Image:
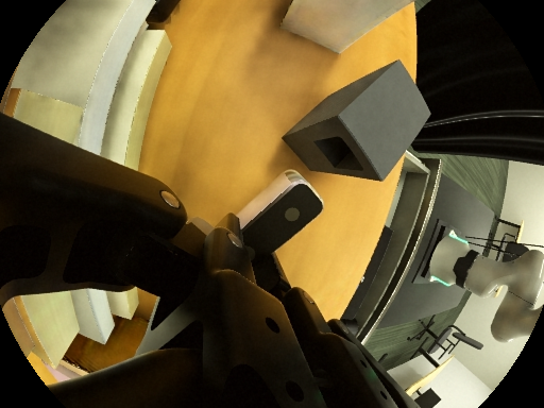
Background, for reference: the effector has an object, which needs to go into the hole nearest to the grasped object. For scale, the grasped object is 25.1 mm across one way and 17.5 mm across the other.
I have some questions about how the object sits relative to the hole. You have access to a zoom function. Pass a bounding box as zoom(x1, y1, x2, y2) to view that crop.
zoom(220, 100, 410, 290)
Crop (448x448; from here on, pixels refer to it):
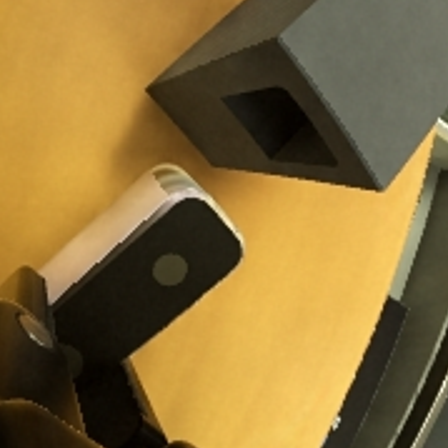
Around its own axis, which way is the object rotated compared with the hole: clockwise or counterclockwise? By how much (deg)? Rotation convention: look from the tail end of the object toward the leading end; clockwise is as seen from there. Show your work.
Across its leading end, its midline runs from [184, 169] to [233, 225]
Matched to the hole, that would run from [184, 169] to [233, 225]
So it's rolled about 0°
So: 0°
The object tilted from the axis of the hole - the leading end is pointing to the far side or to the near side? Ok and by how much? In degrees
11° to the near side
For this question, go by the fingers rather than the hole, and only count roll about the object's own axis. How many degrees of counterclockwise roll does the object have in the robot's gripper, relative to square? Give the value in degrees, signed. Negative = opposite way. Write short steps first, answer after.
Across its leading end, its midline runs from [184, 169] to [233, 225]
Square in the fingers, that would run from [184, 168] to [233, 225]
So it's rolled about 0°
So: 0
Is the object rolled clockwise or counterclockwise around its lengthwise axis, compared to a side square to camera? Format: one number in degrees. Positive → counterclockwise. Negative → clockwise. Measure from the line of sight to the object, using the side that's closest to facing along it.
-20
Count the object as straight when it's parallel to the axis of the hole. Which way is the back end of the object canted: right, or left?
It's canted left.
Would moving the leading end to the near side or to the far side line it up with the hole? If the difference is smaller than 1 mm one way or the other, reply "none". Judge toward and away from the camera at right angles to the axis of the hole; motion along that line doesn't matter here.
far side
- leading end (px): [209, 198]
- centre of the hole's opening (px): [276, 128]
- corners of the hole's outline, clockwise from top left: [219, 97], [284, 84], [342, 168], [270, 160]
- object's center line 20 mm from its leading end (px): [129, 269]
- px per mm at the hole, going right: 5.1
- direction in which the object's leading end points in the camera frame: [0.73, -0.65, -0.18]
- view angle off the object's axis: 89°
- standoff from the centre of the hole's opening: 20.2 mm
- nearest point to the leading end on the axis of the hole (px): [207, 199]
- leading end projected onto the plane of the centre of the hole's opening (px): [280, 125]
